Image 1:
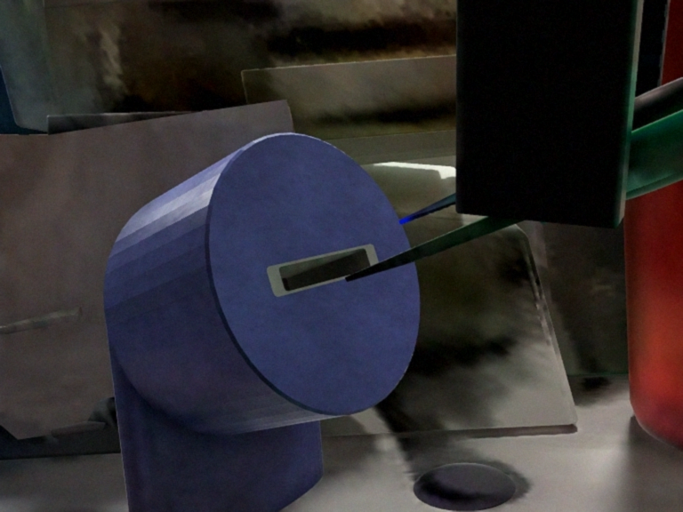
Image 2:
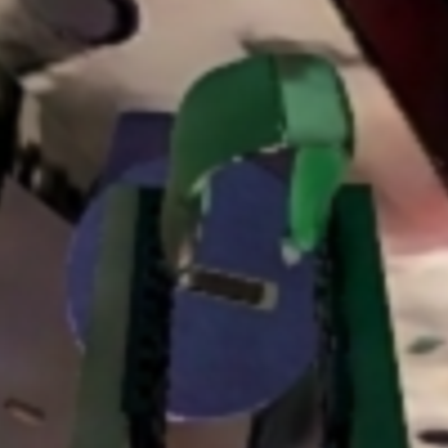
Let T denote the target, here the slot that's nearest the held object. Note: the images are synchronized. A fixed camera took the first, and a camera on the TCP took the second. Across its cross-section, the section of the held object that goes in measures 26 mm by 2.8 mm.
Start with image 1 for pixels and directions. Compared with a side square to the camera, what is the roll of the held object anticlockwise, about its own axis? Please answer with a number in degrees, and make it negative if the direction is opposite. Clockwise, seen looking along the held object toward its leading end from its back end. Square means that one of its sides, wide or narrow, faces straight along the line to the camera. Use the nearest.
15.4
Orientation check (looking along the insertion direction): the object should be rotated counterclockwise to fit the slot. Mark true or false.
False
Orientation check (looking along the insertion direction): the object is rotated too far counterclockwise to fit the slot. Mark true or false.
True
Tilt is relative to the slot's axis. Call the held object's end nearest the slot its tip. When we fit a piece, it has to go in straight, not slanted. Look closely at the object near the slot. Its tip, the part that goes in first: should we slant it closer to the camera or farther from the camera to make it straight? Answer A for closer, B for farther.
B
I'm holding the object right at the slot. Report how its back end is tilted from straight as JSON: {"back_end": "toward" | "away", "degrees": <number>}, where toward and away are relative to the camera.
{"back_end": "away", "degrees": 5.7}
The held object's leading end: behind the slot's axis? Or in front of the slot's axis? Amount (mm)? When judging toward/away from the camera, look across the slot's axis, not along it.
in front, 4.4 mm
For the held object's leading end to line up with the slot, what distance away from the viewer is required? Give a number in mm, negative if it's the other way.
4.4
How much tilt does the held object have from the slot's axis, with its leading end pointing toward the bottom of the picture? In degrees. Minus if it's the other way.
1.6
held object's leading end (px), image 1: (371, 250)
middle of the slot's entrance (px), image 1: (327, 268)
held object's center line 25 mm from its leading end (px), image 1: (477, 207)
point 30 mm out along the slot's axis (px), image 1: (433, 229)
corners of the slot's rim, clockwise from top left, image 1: (278, 267), (364, 247), (371, 269), (285, 291)
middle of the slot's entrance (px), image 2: (203, 281)
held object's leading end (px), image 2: (232, 274)
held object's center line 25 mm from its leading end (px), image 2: (236, 256)
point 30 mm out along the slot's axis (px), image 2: (219, 259)
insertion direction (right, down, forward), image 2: [-0.13, 0.16, 0.98]
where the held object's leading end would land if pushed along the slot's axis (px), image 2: (222, 285)
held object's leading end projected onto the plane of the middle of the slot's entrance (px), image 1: (314, 271)
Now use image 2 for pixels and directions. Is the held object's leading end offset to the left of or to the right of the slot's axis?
right
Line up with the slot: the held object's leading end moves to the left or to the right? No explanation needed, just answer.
left
